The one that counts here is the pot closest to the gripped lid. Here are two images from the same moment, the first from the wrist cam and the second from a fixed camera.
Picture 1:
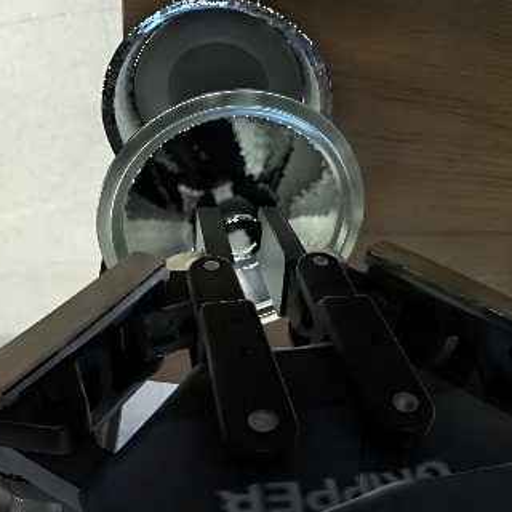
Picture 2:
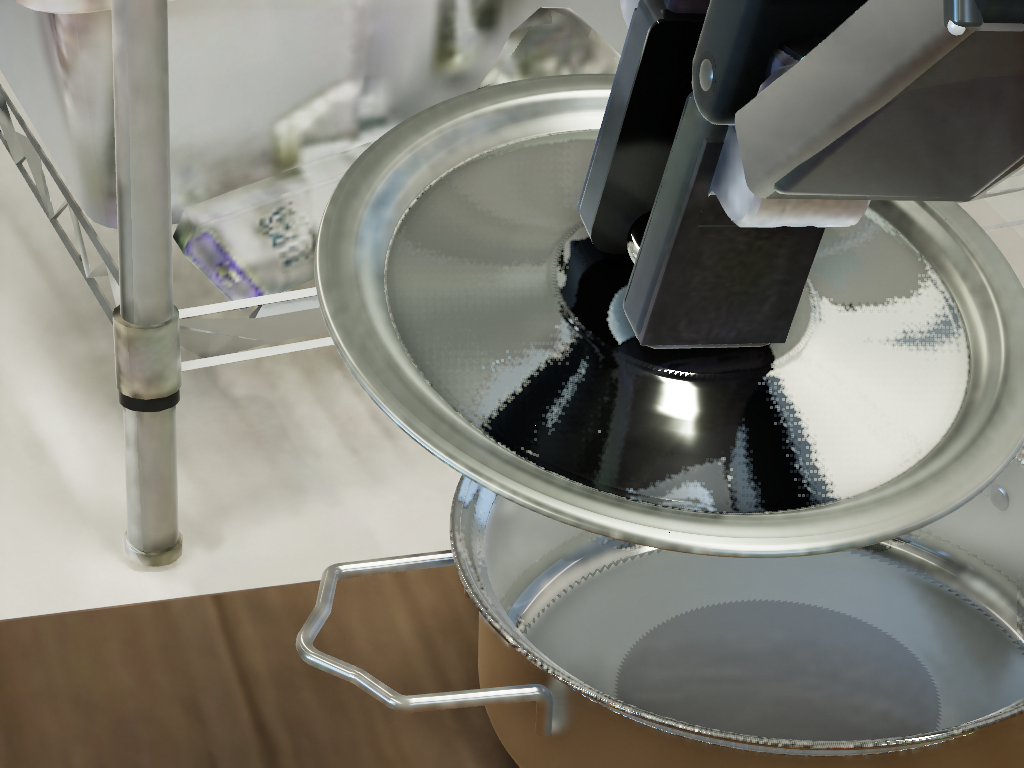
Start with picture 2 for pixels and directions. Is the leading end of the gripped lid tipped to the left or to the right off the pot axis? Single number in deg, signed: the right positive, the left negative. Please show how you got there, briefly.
Leading end at [678, 312]
10 mm back along its center line: [692, 255]
If it were straight, that would be at [682, 248]
The difference has a component of 10.4 px to the right
At about 7.55 px/mm, that's 10.4 / 7.55 = 1.4 mm
Its rear end leans asin(1.4 / 10) = 8° that way, so its leading end points to the left
Answer: -8
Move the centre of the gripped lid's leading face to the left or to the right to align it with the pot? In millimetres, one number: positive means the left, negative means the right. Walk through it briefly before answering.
Leading end at [678, 312], pot at [792, 530]
Gap along the axis ≈ 45.3 mm
Pushed straight on, it lands at [659, 586]
Its miss has a component of 128.6 px to the left
Scale that way ≈ 7.02 px/mm
Offset = 128.6 / 7.02 = 18.3 mm
Answer: -18.3
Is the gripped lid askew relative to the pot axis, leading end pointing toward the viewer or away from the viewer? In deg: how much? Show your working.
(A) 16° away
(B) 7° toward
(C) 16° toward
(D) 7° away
If it were straight, the gripped lid would be seen about 59° from end-on
It's seen about 52° from end-on
Its rear end leans 59 - 52 = 7° toward the viewer, so its leading end points away from the viewer
Answer: D
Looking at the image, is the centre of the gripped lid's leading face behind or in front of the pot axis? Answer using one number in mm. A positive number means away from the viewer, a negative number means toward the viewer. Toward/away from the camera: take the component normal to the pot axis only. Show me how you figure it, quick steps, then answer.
Picture 2: leading end at [678, 312], pot at [792, 530]
Picture 1: leading end at [234, 222], pot at [216, 114]
Let g be the gap along the axis, d the offset away from picture 2's camera, and s the offset to the right in picture 2
s ≈ -18.3 mm
In picture 2 it looks 27.7 mm out along the axis: 0.82 g + 0.57 d + 0.01 s = 27.7
In picture 1 it looks 9.1 mm across the axis (right is positive): -0.94 d + 0.35 s = 9.1
Solving: g = 45.5 mm, d = -16.5 mm
Answer: -16.5
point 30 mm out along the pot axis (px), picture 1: [214, 144]
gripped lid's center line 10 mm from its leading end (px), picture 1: [239, 236]
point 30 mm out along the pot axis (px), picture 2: [809, 355]
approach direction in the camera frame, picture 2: [-0.03, 0.84, 0.54]
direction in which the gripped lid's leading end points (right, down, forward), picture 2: [-0.16, 0.75, 0.64]
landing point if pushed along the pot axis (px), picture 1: [234, 164]
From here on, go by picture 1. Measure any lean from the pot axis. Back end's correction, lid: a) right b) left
b
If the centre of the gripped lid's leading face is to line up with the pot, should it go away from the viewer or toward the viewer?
toward
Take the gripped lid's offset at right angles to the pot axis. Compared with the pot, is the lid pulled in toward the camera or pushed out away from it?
Pushed out
